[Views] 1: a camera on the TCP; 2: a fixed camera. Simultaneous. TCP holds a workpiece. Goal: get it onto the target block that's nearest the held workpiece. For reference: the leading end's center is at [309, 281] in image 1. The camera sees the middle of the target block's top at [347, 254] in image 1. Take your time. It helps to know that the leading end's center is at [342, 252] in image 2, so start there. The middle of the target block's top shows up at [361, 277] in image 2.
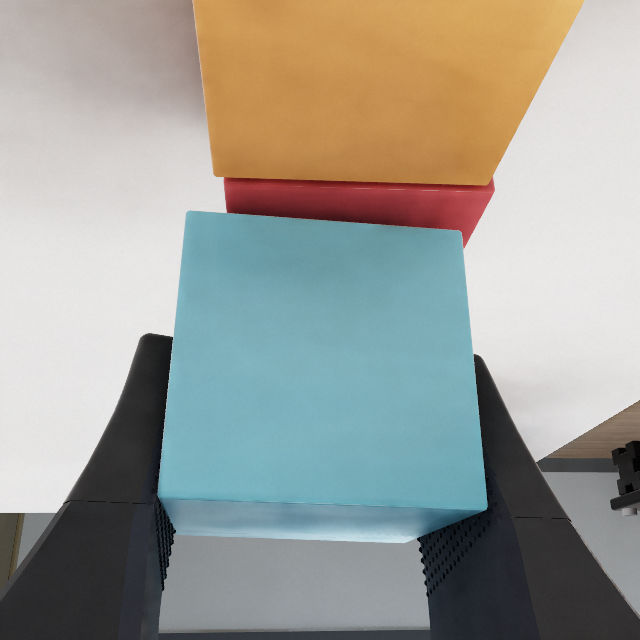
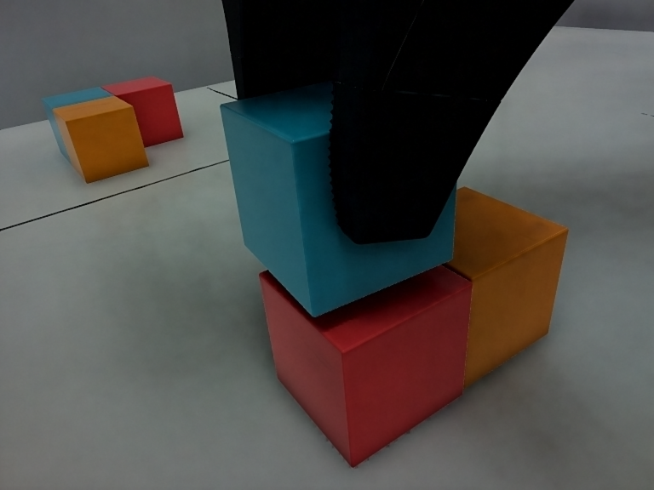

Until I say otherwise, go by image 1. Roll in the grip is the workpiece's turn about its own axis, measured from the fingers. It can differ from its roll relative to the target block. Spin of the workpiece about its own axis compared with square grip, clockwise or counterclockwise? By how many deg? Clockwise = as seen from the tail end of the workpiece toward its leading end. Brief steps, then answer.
Across its leading end, its midline runs from [188, 273] to [425, 289]
Square in the fingers, that would run from [188, 273] to [425, 290]
So it's rolled about 1° counterclockwise
So: Counterclockwise, 1°

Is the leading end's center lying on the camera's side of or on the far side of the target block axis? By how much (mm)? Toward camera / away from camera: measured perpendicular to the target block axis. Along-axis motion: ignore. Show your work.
Image 1: leading end at [309, 281], target block at [347, 254]
Image 2: leading end at [342, 252], target block at [361, 277]
Let g be the gap along the axis, d the offset away from image 1's camera, and s the offset to the right in image 1
s ≈ -6.5 mm
In image 1 it looks 4.3 mm out along the axis: 0.88 g + 0.48 d + 0.02 s = 4.3
In image 2 it looks 6.8 mm out along the axis: 0.82 g - 0.37 d - 0.43 s = 6.8
Solving: g = 5.0 mm, d = 0.2 mm
So: Far side, 0.2 mm

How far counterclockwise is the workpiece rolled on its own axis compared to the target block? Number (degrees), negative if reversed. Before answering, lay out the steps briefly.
Across its leading end, its midline runs from [188, 273] to [425, 289]
Matched to the target block, that would run from [189, 277] to [427, 285]
So it's rolled about 4° clockwise
So: -4

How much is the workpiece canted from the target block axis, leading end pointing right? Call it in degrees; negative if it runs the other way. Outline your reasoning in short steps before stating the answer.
Leading end at [309, 281]
30 mm back along its center line: [307, 458]
If it were straight, that would be at [310, 458]
The difference has a component of 3.0 px left
At about 6.59 px/mm, that's 3.0 / 6.59 = 0.5 mm
Its tail end leans asin(0.5 / 30) = 1° that way, so its leading end points right
So: 1
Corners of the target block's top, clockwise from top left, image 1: [221, 183], [498, 190], [437, 306], [234, 302]
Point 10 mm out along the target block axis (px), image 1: [349, 307]
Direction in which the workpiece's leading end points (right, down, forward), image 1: [0.00, -0.91, 0.41]
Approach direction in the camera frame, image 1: [-0.01, -0.92, 0.40]
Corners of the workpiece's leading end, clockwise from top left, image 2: [244, 245], [363, 206], [453, 260], [313, 319]
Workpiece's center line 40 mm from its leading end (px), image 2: [331, 99]
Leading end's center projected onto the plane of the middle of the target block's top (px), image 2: [343, 268]
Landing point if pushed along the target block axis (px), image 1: [309, 256]

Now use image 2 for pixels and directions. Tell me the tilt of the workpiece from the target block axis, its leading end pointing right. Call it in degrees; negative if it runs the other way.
0
